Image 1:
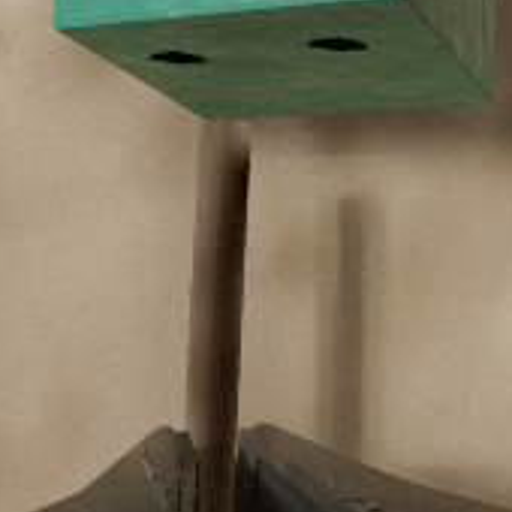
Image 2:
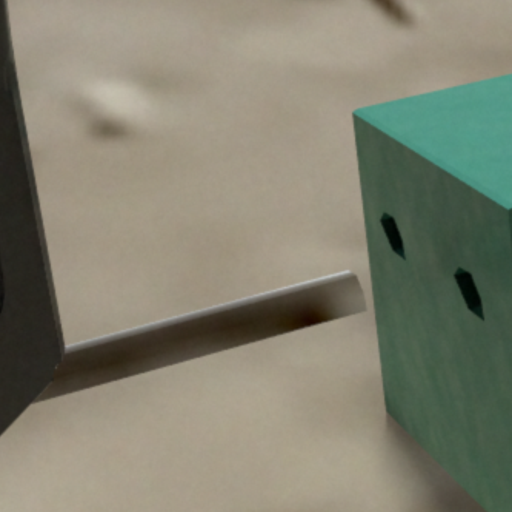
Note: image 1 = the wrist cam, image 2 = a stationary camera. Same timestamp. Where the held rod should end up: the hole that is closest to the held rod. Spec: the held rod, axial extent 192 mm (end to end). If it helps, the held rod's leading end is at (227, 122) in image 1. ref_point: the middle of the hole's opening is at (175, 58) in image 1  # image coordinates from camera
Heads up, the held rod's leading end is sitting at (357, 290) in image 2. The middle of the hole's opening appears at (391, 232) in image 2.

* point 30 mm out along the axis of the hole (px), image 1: (156, 387)
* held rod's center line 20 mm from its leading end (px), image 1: (215, 340)
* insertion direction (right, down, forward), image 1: [0.05, -0.99, 0.11]
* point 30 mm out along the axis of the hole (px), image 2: (69, 314)
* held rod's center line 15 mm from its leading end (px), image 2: (194, 333)
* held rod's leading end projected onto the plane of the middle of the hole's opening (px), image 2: (414, 275)
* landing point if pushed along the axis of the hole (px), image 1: (230, 63)
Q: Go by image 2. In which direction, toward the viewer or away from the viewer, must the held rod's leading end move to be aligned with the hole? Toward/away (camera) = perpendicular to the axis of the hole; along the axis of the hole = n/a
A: away
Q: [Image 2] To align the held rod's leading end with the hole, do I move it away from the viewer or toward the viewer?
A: away
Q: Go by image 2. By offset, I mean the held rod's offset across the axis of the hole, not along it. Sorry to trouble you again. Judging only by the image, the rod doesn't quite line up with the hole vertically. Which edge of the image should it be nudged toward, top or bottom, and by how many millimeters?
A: Top, 4.1 mm
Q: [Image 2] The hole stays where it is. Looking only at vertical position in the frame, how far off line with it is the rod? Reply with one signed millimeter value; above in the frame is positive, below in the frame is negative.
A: -4.1 mm
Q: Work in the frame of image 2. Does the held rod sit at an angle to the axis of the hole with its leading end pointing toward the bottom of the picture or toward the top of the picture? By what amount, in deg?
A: 0.3° up
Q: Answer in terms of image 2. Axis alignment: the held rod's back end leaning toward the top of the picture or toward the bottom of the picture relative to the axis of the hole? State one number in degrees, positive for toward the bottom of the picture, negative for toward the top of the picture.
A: +0.3
